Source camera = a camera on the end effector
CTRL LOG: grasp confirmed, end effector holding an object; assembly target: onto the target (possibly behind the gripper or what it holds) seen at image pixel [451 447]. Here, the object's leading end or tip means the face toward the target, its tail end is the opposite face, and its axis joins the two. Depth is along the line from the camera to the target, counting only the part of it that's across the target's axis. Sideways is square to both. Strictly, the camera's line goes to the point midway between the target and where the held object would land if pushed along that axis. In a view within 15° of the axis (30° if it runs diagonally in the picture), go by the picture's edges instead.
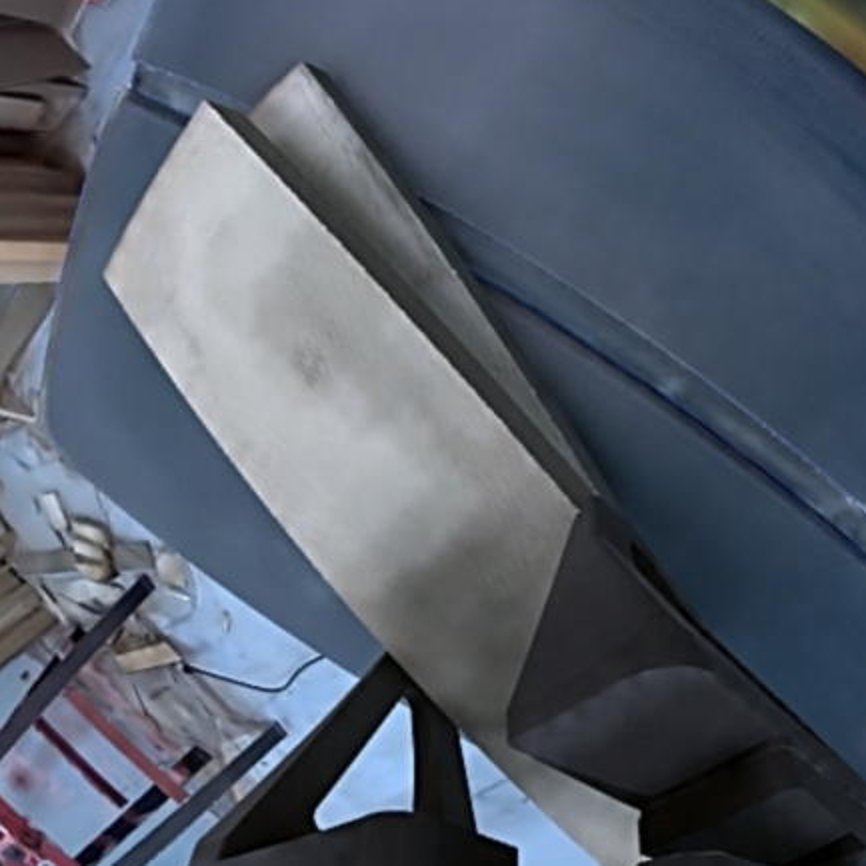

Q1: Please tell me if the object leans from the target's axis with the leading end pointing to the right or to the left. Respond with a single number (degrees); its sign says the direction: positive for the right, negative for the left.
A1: 10
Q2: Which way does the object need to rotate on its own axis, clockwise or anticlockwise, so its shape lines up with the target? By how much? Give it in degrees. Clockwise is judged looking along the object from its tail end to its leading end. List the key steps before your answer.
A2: Across its leading end, its midline runs from [186, 197] to [726, 821]
Matched to the target, that would run from [236, 133] to [652, 846]
So it's rolled about 12° anticlockwise
Answer: Clockwise, 12°
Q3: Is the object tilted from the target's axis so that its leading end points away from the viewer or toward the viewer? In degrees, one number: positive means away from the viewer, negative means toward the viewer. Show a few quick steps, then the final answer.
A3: If it were straight, the object would be seen about 32° from end-on
It's seen about 29° from end-on
Its tail end leans 32 - 29 = 3° toward the viewer, so its leading end points away from the viewer
Answer: 3
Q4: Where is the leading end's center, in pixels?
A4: [454, 517]
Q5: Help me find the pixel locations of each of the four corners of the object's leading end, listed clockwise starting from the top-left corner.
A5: [243, 112], [819, 774], [640, 855], [140, 273]
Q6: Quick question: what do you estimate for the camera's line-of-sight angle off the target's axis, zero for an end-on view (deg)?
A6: 26°
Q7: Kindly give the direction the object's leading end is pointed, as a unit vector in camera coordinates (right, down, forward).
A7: [0.36, -0.22, 0.91]
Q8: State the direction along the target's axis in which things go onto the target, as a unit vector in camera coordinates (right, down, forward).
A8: [0.25, -0.36, 0.90]
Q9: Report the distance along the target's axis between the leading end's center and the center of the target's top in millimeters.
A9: 36.8 mm
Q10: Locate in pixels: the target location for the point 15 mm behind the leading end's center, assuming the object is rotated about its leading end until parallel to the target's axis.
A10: [439, 549]
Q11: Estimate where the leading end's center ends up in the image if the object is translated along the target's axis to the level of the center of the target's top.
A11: [483, 459]
